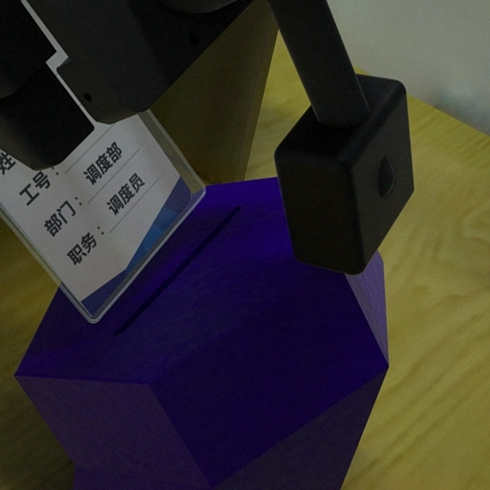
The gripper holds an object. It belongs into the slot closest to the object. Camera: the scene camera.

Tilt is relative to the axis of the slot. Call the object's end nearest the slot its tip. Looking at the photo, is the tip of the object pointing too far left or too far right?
It's pointing too far right.

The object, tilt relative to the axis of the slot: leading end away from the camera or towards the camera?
Towards

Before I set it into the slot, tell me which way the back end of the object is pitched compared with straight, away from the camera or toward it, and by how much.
Away from the camera by 3°

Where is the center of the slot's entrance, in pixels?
(182, 266)

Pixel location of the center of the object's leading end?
(154, 256)

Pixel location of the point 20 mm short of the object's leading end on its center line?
(122, 213)

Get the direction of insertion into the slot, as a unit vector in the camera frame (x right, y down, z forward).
[0.43, 0.81, 0.40]

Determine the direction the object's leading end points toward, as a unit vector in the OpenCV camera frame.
[0.54, 0.76, 0.36]

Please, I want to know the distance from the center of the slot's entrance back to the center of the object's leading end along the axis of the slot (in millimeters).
8.2 mm

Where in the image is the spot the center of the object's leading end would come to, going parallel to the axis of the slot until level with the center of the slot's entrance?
(165, 274)

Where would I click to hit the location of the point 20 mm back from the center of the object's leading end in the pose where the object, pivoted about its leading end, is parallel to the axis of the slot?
(128, 210)
